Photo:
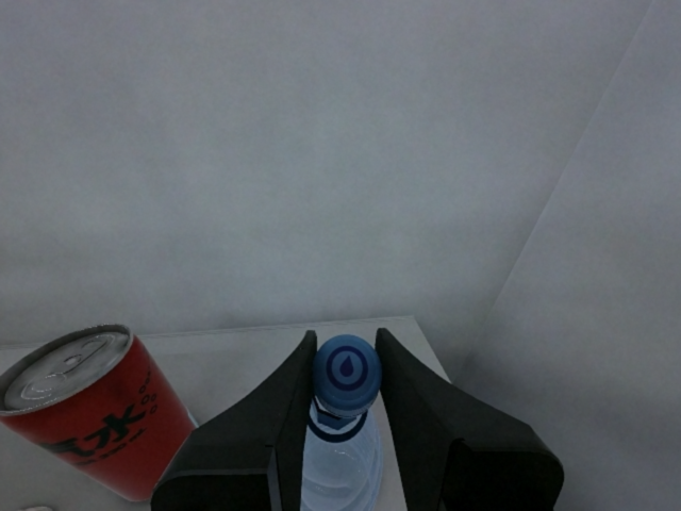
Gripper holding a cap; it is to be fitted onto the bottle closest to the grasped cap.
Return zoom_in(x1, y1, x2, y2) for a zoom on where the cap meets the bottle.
zoom_in(260, 310, 400, 450)
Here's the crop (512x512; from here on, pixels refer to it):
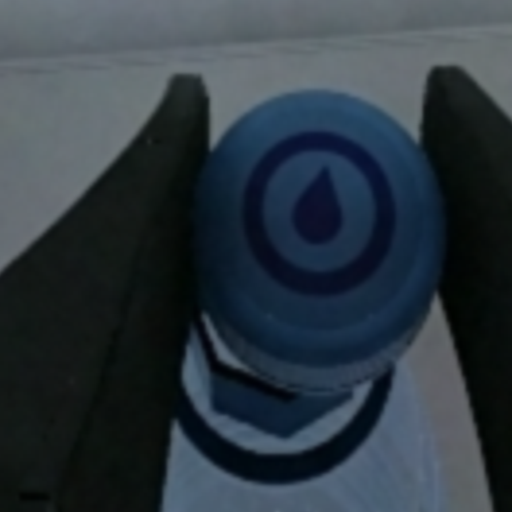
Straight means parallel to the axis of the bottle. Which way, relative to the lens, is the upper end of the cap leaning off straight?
Toward the lens
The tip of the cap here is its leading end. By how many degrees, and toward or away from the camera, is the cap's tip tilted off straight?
13 degrees, away from the camera.
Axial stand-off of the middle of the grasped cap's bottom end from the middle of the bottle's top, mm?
6 mm
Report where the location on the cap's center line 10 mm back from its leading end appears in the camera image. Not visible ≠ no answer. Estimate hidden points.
(317, 217)
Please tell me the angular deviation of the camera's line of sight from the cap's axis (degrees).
17
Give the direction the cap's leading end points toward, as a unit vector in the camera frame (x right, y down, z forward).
[-0.01, 0.73, 0.68]
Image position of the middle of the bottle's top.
(279, 287)
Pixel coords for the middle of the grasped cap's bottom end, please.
(315, 244)
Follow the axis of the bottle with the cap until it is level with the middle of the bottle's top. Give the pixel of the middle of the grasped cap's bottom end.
(313, 271)
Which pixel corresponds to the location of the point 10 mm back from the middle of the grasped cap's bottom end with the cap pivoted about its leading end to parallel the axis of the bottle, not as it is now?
(318, 198)
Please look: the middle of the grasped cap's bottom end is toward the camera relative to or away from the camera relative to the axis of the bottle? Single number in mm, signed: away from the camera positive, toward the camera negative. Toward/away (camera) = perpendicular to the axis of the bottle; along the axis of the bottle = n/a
+2
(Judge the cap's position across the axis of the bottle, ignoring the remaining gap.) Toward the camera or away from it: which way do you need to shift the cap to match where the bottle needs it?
Toward
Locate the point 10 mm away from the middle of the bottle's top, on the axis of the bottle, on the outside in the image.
(280, 243)
